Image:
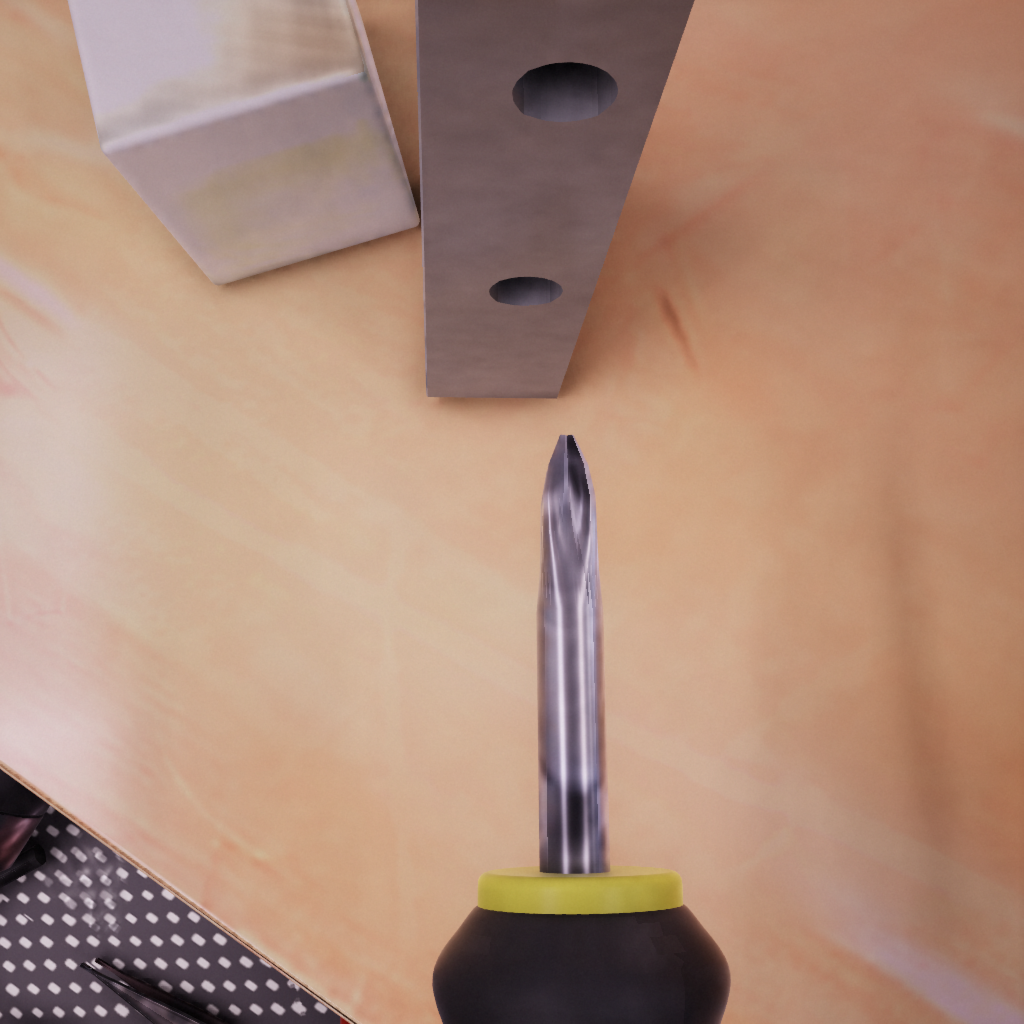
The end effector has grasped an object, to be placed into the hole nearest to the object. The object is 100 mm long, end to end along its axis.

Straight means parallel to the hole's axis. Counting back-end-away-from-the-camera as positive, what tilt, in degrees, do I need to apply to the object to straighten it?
2 degrees

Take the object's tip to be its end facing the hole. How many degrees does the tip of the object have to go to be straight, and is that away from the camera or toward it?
2°, toward the camera

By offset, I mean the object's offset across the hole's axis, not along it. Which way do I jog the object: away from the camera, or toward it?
toward

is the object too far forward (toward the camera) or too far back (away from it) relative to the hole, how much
too far back, 2.7 mm

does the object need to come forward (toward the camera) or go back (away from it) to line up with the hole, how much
forward, 2.7 mm
